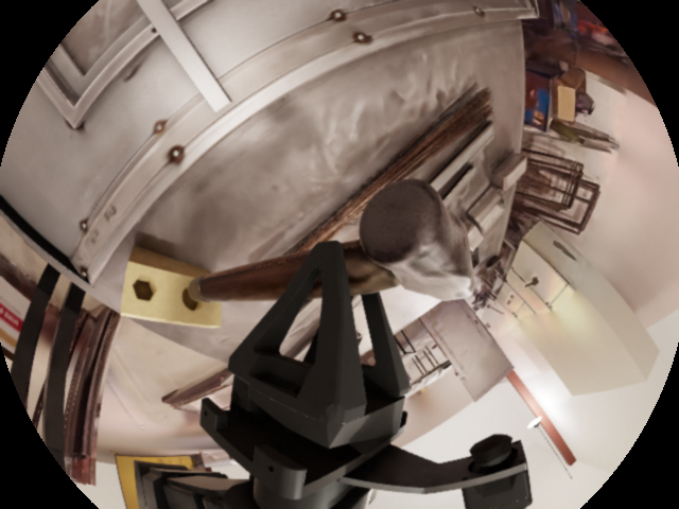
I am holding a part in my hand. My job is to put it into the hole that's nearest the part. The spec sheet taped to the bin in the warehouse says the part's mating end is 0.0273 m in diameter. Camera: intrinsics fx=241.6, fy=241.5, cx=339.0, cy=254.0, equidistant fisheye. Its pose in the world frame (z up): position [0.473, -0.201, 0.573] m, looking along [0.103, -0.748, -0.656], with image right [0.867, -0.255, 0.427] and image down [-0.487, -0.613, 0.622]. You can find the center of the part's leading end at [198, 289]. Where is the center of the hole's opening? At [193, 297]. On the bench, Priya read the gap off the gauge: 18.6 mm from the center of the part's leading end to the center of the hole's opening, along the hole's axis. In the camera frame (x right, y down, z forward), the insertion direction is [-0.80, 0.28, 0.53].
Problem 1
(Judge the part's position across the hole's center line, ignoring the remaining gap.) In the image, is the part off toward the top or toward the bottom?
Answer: Top
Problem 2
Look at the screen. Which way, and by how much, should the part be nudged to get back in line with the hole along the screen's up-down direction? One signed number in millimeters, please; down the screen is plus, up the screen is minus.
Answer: +6 mm
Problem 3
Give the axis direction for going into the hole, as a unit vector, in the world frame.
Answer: [-0.77, -0.37, -0.51]
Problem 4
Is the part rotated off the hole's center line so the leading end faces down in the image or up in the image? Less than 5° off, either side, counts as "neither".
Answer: Up
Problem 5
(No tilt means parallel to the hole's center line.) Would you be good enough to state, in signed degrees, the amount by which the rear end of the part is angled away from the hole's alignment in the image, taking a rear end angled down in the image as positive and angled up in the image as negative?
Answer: +7°
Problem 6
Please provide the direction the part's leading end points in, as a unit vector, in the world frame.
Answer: [-0.74, -0.29, -0.61]
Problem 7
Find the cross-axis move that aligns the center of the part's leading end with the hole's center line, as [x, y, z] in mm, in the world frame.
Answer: [-1.5, -3.6, 4.9]
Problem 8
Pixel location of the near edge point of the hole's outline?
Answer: [183, 302]
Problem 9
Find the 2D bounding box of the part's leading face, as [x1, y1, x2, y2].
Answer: [187, 277, 208, 301]
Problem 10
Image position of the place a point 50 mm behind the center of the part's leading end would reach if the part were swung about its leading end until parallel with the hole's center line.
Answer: [216, 280]
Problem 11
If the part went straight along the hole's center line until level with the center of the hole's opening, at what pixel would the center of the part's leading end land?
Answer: [192, 292]
